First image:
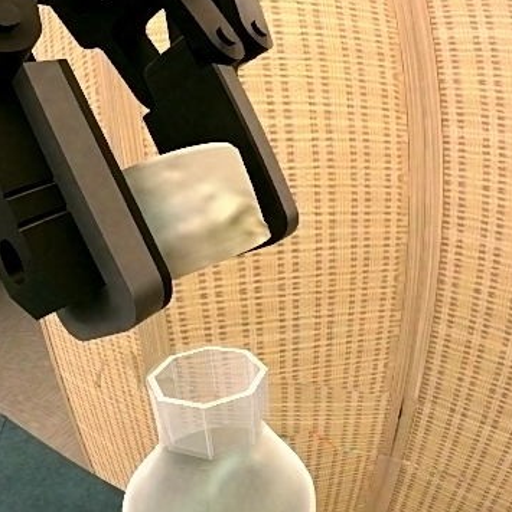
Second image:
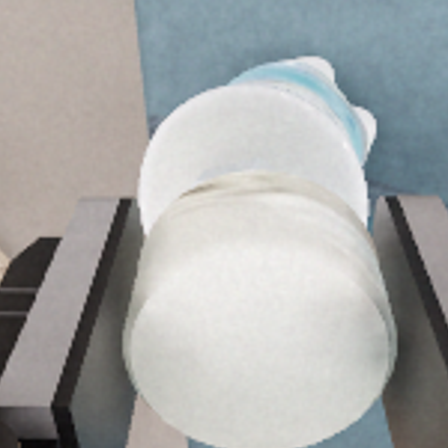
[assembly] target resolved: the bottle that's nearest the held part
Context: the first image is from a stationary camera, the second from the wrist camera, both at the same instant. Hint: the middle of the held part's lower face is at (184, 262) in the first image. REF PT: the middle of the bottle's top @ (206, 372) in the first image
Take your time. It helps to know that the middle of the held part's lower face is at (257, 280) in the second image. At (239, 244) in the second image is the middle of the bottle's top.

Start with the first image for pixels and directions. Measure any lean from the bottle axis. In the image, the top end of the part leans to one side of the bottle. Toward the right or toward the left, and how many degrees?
Toward the left, 12°

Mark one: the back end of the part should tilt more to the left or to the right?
right

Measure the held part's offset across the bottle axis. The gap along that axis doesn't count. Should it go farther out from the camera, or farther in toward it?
Farther out from the camera, 5 mm.

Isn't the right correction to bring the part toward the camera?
No

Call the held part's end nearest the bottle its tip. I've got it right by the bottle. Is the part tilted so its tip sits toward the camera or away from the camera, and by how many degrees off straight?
Tip toward the camera, 6°

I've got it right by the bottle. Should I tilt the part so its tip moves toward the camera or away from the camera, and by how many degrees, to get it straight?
Tip away from the camera, 6°

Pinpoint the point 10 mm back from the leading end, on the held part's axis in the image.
(164, 210)

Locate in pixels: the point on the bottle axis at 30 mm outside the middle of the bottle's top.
(188, 233)

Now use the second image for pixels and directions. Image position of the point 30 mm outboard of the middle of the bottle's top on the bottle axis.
(218, 307)

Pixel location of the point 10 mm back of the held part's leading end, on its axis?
(258, 324)

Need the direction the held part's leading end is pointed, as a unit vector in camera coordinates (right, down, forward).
[0.03, -0.51, 0.86]

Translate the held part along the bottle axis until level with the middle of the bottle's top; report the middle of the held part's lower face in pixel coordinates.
(267, 231)

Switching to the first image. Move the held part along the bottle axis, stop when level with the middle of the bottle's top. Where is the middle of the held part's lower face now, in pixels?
(201, 386)
